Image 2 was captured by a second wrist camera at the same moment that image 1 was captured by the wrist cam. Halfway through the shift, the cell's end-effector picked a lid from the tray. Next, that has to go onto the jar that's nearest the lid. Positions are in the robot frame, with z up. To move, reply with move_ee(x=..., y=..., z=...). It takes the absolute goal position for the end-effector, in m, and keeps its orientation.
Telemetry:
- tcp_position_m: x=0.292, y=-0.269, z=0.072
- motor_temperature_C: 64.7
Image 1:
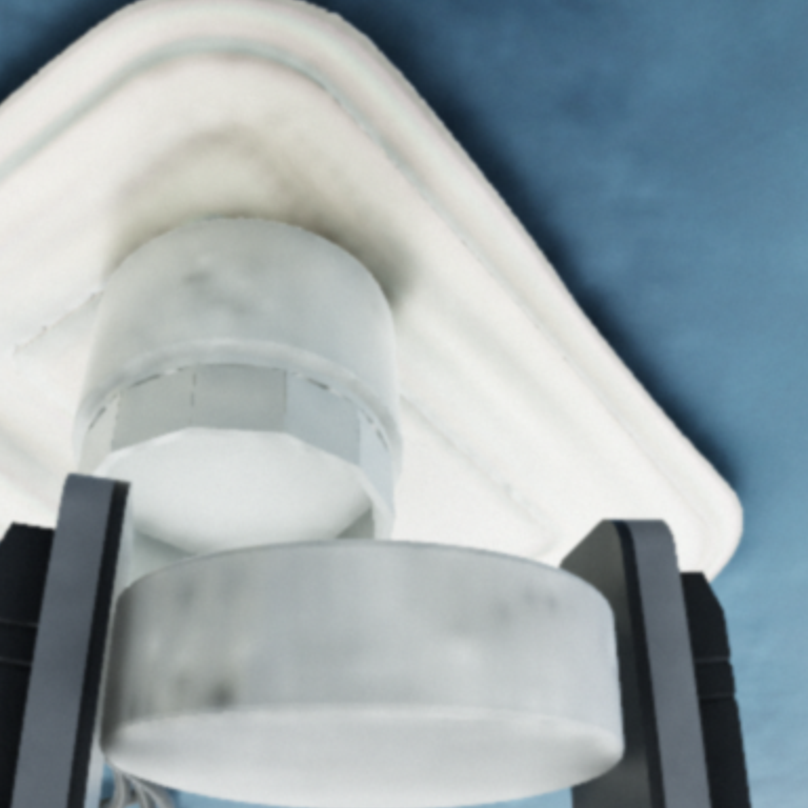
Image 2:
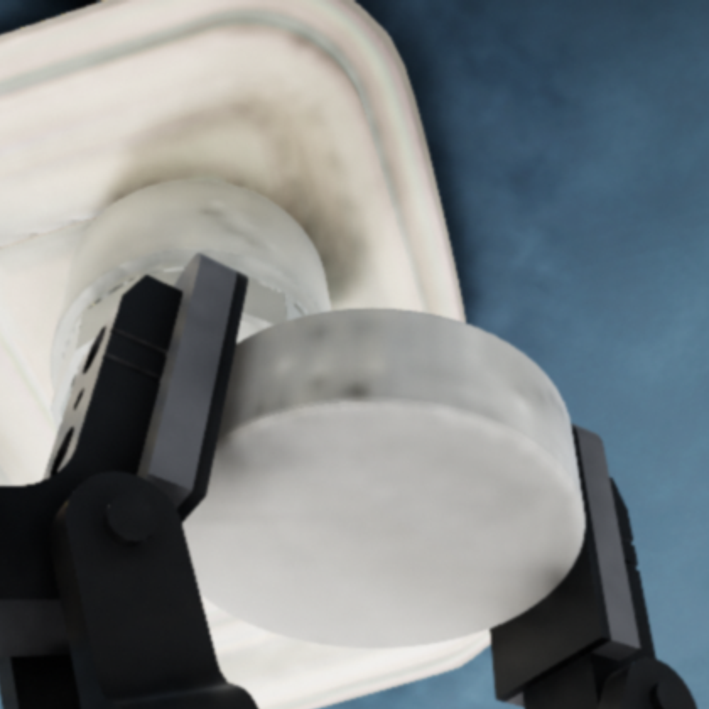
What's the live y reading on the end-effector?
-0.269

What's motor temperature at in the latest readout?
64.7 C

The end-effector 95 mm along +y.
move_ee(x=0.292, y=-0.174, z=0.072)
